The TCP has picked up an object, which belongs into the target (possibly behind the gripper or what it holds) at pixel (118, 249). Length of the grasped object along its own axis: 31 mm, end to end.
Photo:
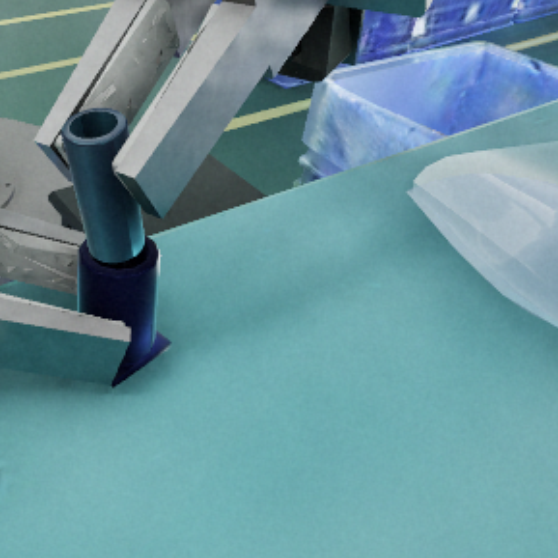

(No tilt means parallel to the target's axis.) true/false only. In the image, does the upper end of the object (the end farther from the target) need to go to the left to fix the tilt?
false
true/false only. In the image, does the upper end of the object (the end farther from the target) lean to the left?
true
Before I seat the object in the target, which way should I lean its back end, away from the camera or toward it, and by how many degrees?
Away from the camera, by 5.7 degrees.
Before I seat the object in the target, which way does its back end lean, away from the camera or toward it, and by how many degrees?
Toward the camera, by 5.7 degrees.
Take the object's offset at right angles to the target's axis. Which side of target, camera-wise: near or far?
Near.
